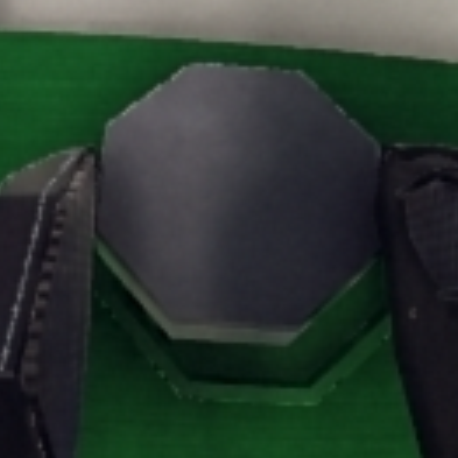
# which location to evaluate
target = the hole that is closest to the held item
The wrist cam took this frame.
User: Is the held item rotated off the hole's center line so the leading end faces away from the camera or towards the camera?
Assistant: Towards
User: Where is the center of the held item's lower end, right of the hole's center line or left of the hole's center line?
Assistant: Left
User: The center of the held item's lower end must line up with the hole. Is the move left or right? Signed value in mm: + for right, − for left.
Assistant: 5.1
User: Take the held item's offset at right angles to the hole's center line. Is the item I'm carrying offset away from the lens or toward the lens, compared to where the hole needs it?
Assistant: It's offset away from the lens.
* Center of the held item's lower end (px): (235, 213)
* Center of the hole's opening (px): (257, 244)
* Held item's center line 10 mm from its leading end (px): (241, 189)
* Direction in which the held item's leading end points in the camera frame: [-0.01, 0.45, 0.90]
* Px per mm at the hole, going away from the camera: 5.6
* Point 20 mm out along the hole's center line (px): (270, 212)
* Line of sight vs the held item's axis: 22 degrees
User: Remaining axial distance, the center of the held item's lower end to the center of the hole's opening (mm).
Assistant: Can't tell exactly from nearly end-on: about 2 to 15 mm. A look from the side would settle it.
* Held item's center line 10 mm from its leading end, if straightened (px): (239, 195)
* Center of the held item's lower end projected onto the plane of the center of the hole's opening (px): (234, 220)
